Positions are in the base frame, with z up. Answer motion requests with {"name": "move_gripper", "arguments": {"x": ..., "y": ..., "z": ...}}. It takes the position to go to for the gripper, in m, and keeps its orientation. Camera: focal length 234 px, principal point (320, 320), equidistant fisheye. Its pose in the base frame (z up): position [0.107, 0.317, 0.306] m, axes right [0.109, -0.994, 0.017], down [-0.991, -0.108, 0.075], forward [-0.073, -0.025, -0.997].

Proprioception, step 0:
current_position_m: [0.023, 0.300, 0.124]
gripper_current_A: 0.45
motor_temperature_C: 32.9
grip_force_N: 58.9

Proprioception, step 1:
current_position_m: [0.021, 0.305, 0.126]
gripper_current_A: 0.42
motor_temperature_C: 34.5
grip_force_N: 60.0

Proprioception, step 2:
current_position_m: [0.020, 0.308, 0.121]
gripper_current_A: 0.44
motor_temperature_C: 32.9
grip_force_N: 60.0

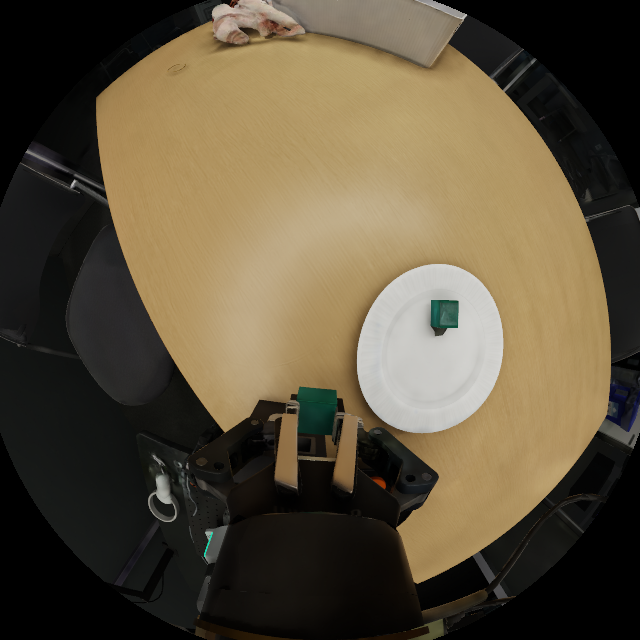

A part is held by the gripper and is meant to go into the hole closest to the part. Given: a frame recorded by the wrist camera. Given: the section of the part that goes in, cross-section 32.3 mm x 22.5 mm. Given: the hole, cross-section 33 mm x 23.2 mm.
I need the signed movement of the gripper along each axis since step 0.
[-0.003, 0.008, -0.003]

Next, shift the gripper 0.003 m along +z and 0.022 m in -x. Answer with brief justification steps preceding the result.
Now at [0.020, 0.308, 0.121]
Move by [-0.022, 0.000, 0.003]
x: 0.020 - 0.022 = -0.002
y: 0.308 + 0.000 = 0.308
z: 0.121 + 0.003 = 0.124
Final answer: {"name": "move_gripper", "arguments": {"x": -0.002, "y": 0.308, "z": 0.124}}

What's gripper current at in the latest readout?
0.44 A
